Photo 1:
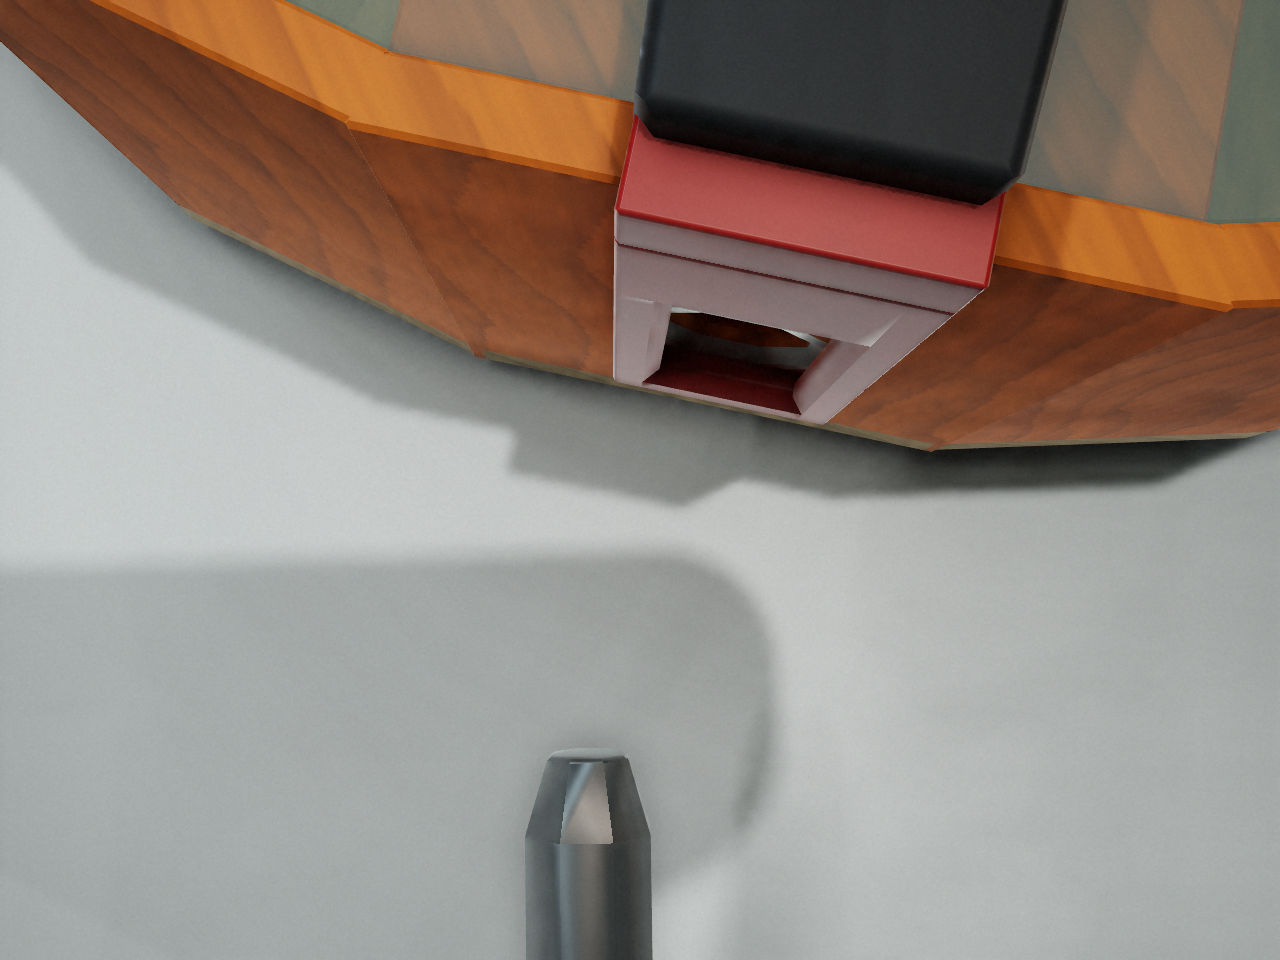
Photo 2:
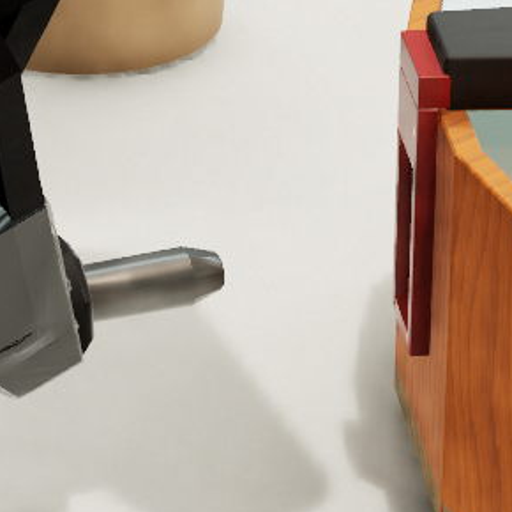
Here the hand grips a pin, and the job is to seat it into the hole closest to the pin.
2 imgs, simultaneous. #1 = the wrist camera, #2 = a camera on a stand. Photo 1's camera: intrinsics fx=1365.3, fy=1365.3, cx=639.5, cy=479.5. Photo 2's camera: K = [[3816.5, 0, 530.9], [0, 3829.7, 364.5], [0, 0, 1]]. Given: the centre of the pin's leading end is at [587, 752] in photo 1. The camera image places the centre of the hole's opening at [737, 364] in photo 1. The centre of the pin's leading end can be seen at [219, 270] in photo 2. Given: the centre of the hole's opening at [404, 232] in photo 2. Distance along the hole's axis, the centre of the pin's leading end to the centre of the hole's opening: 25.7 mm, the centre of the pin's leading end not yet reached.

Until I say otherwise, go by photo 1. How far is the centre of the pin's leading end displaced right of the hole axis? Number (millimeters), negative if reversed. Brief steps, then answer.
Leading end at [587, 752], hole at [737, 364]
Gap along the axis ≈ 25.7 mm
Pushed straight in, it lands at [664, 368]
Its miss has a component of 71.2 px left
Scale that way ≈ 15.59 px/mm
Offset = 71.2 / 15.59 = 4.6 mm
So: -4.6

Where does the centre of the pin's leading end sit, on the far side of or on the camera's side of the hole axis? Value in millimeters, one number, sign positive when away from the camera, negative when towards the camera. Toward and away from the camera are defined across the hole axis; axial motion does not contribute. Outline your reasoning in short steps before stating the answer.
Photo 1: leading end at [587, 752], hole at [737, 364]
Photo 2: leading end at [219, 270], hole at [404, 232]
Let g be the gap along the axis, d the offset away from photo 1's camera, and s the offset to the right in photo 1
s ≈ -4.6 mm
In photo 1 it looks 26.5 mm out along the axis: 0.98 g + 0.18 d + 0.01 s = 26.5
In photo 2 it looks 3.9 mm across the axis (down is positive): 0.9 d + 0.43 s = 3.9
Solving: g = 25.9 mm, d = 6.5 mm
So: 6.5

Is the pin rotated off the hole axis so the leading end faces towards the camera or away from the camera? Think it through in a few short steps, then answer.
If it were straight, the pin would be seen about 97° from end-on
It's seen about 98° from end-on
Its tail end leans 98 - 97 = 1° away from the camera, so its leading end points towards the camera
So: towards

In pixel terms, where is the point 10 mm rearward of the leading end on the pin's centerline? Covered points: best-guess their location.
[589, 909]

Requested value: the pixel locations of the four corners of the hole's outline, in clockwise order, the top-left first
[664, 306], [853, 344], [792, 408], [651, 379]

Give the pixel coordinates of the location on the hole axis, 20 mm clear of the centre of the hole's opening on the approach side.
[675, 685]

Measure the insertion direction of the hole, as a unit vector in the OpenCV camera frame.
[0.20, -0.98, 0.09]

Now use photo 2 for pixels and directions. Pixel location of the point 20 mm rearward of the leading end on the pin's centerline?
[84, 295]

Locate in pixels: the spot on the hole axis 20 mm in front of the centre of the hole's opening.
[264, 240]

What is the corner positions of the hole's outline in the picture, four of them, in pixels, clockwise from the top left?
[400, 138], [412, 169], [408, 325], [396, 292]

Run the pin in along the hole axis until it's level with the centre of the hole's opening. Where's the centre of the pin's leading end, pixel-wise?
[398, 259]

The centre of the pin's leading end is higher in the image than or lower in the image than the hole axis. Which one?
lower
